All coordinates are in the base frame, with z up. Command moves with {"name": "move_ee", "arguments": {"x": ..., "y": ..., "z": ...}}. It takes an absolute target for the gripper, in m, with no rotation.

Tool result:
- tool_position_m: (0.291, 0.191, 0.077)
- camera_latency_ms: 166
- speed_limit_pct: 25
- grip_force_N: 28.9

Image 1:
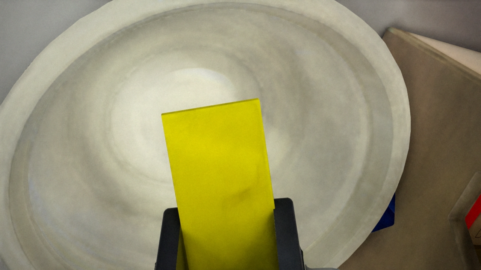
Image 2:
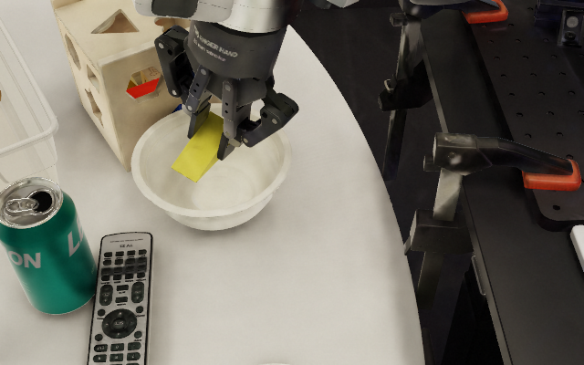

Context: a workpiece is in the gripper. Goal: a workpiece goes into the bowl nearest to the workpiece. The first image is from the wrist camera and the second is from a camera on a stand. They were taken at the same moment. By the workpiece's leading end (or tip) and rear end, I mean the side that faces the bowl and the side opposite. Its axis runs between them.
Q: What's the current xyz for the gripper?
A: (0.291, 0.191, 0.077)
